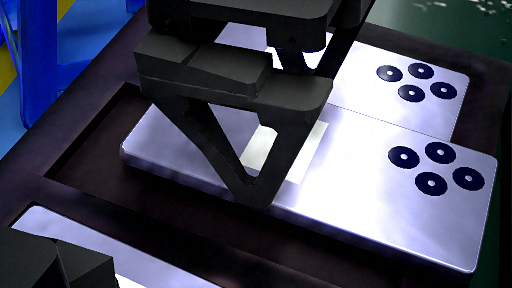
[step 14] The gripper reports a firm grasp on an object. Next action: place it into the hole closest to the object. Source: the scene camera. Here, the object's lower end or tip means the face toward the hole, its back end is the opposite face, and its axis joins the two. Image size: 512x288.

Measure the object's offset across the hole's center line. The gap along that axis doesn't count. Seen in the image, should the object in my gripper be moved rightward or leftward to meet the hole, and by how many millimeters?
Leftward, 30 mm
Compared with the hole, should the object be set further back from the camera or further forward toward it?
Further forward
